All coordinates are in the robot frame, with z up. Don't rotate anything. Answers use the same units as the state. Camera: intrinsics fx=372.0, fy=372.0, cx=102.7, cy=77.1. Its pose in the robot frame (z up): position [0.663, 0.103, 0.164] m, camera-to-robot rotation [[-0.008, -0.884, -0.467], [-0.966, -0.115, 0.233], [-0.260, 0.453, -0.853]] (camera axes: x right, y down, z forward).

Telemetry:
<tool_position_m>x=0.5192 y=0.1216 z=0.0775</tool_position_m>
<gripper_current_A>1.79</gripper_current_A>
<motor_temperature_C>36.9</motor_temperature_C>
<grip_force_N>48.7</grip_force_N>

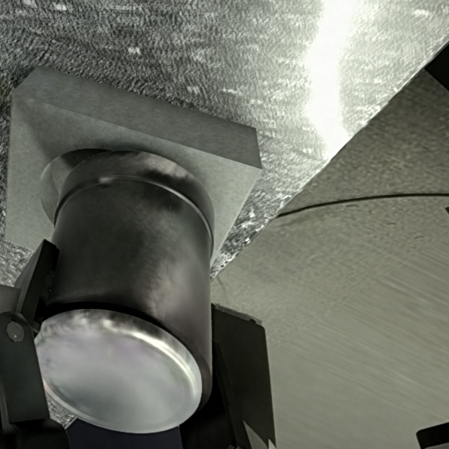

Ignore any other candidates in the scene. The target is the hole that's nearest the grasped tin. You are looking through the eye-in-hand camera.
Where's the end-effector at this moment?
x=0.5192 y=0.1216 z=0.0775

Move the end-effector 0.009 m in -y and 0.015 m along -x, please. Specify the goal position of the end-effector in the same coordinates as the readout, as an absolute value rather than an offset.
x=0.5042 y=0.1126 z=0.0775
